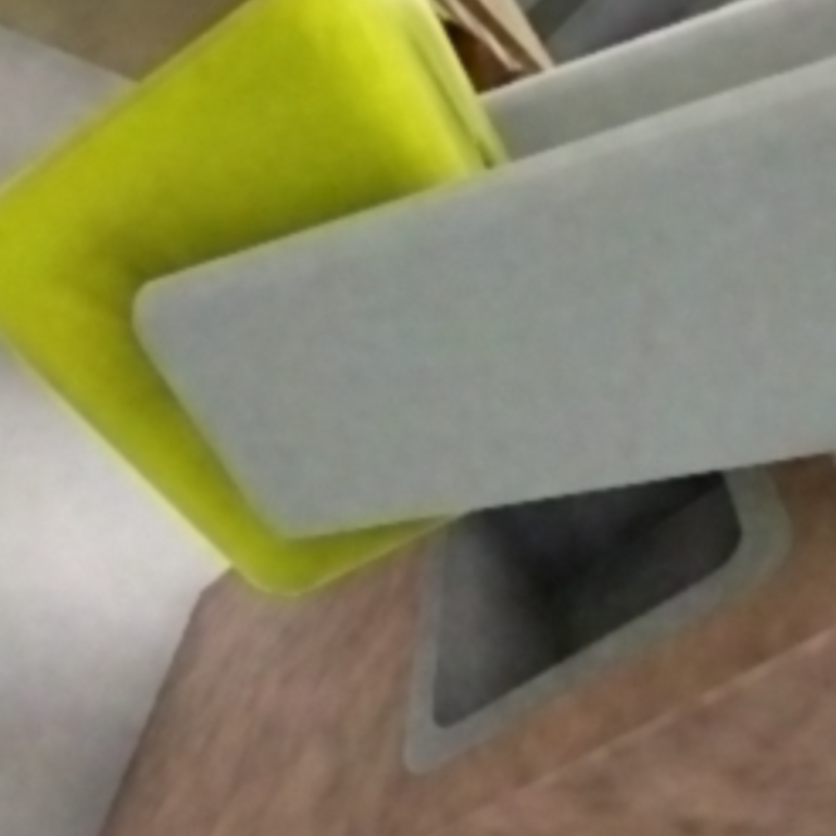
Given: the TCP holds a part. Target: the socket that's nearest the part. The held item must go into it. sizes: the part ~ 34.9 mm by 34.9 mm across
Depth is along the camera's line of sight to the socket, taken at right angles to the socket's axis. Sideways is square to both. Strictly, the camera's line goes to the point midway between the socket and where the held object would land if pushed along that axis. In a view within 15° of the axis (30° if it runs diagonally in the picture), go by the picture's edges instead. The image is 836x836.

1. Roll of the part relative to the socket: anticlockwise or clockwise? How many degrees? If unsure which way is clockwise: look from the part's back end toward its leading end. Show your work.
Across its leading end, its midline runs from (322, 519) to (597, 377)
Matched to the socket, that would run from (323, 517) to (597, 379)
So it's rolled about 2° anticlockwise
=> 2° anticlockwise
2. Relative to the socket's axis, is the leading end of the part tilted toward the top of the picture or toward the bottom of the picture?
Down
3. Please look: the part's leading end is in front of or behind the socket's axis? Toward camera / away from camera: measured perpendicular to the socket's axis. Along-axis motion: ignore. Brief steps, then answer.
Leading end at (452, 452), socket at (562, 526)
Gap along the axis ≈ 12.5 mm
Pushed straight in, it lands at (531, 523)
Its miss has a component of 24.6 px away from the viewer
Scale that way ≈ 4.55 px/mm
Offset = 24.6 / 4.55 = 5.4 mm
=> Behind
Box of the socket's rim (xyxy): [429, 343, 750, 739]
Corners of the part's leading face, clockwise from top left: (354, 448), (589, 322), (607, 457), (276, 617)
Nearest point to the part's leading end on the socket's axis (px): (480, 451)
